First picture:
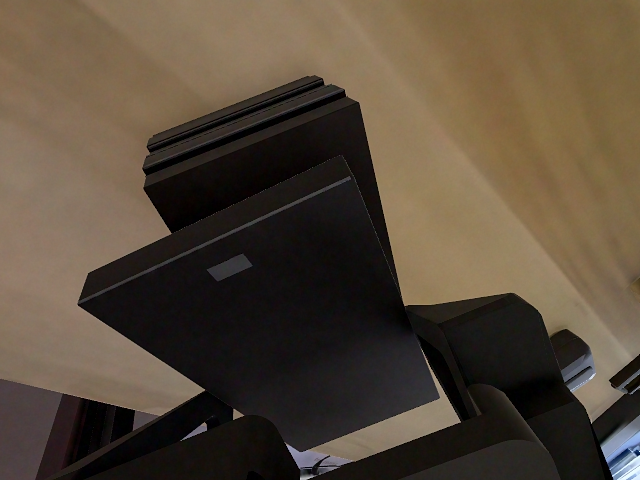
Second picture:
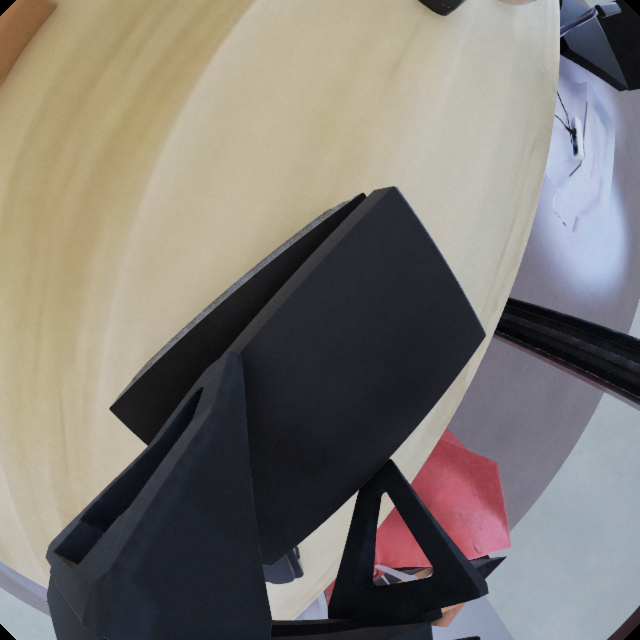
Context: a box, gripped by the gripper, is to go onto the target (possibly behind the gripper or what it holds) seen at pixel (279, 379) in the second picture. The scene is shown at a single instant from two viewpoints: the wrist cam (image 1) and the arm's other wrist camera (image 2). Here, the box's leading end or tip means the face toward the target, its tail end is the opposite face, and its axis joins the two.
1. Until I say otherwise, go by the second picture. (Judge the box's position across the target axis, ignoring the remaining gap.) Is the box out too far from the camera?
Yes
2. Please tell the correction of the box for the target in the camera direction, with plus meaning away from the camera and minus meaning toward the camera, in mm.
-8.0 mm
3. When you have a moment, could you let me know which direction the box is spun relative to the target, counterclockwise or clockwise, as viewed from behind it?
Counterclockwise
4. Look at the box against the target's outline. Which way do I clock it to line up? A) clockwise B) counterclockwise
A
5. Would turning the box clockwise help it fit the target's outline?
Yes.
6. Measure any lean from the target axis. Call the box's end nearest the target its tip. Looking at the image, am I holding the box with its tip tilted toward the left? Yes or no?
Yes
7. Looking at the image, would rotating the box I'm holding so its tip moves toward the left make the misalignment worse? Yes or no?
Yes
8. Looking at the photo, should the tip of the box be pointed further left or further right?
It should be pointed further right.
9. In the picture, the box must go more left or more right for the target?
More left
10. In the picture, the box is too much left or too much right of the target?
Too much right
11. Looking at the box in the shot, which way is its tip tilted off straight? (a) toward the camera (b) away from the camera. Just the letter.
a
